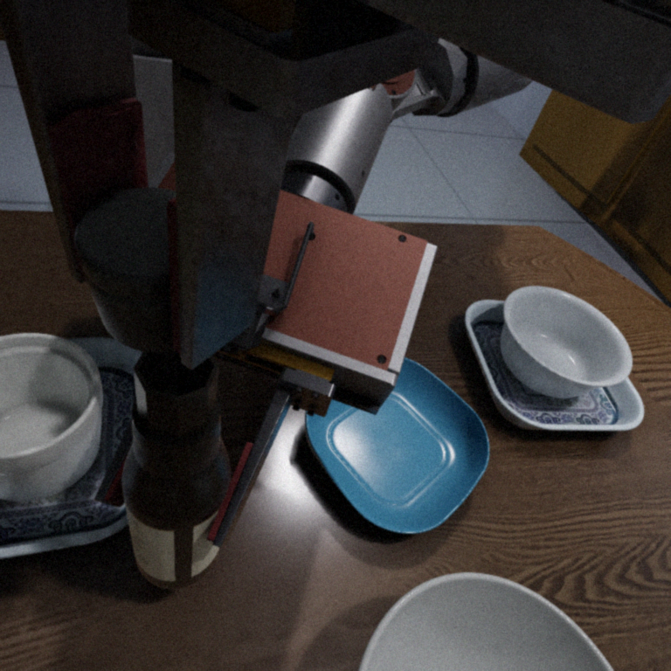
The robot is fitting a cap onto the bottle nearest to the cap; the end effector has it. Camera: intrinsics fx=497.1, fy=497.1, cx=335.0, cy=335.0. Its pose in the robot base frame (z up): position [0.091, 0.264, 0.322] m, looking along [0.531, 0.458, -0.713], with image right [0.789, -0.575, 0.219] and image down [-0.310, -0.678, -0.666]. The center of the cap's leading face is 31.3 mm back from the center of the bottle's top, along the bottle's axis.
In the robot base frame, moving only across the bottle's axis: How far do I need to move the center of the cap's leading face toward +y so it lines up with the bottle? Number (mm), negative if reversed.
1.6

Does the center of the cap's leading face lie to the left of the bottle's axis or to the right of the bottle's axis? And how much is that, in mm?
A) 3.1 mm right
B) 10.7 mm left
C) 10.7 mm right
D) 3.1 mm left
D

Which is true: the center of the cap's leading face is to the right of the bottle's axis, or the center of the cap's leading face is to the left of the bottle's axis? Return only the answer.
left

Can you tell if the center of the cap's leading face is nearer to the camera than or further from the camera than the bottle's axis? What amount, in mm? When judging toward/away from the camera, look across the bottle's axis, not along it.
nearer, 3.1 mm

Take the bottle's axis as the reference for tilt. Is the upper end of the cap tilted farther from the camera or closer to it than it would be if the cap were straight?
closer

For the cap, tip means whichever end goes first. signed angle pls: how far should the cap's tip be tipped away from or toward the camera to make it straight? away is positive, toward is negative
-6°

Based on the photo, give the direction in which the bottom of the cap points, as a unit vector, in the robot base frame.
[0.14, 0.05, -0.99]

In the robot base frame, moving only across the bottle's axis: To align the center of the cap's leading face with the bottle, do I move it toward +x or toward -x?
+x

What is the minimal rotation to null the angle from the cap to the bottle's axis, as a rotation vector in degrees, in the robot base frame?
[-3, 8, 0]

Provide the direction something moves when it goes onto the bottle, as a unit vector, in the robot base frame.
[0.00, 0.00, -1.00]

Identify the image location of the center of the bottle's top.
(177, 367)

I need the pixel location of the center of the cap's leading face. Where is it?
(164, 303)

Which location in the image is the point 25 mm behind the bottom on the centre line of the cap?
(147, 233)

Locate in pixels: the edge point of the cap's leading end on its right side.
(223, 299)

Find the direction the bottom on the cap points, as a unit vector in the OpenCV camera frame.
[-0.13, 0.58, 0.80]

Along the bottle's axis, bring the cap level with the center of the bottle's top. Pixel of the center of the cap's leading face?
(166, 375)

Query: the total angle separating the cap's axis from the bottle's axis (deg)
9°
